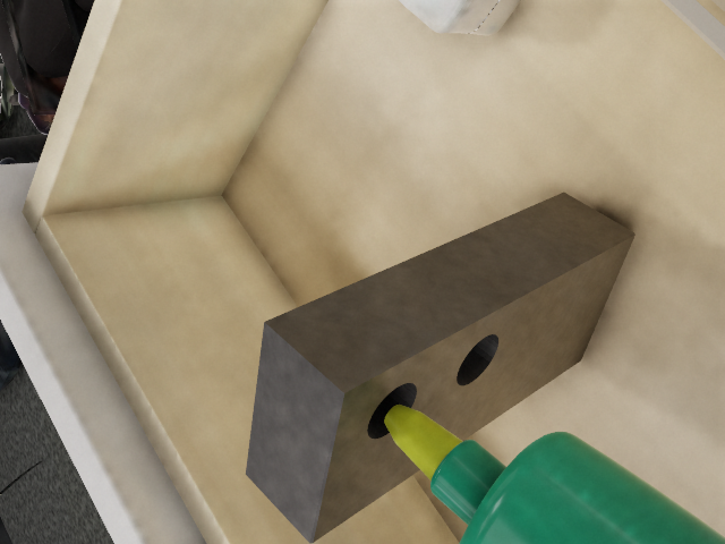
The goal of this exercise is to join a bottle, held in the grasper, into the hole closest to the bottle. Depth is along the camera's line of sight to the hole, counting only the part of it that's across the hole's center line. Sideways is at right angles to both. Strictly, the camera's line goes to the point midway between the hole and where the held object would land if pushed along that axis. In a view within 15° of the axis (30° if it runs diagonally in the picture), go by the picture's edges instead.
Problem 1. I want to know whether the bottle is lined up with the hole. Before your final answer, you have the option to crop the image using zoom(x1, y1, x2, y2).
zoom(320, 284, 580, 544)
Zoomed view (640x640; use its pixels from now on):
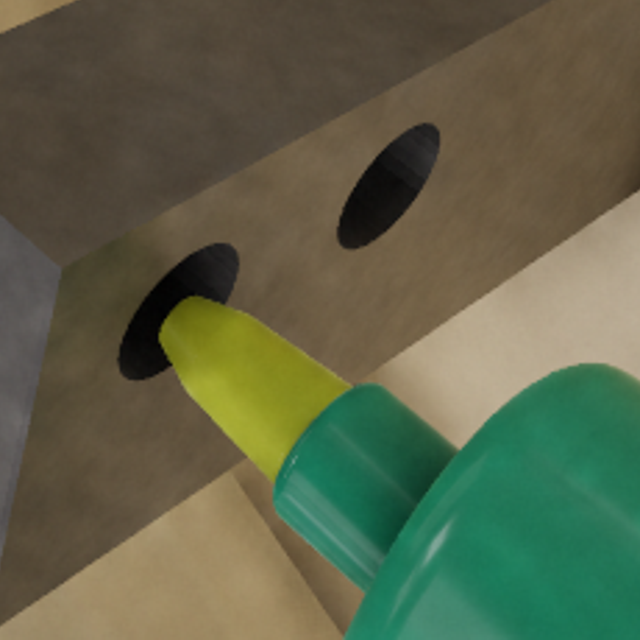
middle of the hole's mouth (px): (179, 312)
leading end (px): (177, 317)
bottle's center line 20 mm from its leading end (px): (352, 469)
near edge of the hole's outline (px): (152, 288)
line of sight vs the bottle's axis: 68.7°
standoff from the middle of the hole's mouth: 2.5 mm
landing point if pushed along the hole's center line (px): (158, 300)

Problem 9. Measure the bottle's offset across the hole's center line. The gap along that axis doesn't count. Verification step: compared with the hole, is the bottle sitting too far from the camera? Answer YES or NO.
NO

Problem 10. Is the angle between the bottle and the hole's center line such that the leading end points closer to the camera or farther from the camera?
closer

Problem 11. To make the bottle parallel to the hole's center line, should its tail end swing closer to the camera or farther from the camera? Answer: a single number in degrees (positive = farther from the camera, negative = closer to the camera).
-2.5
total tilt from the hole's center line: 2.6°
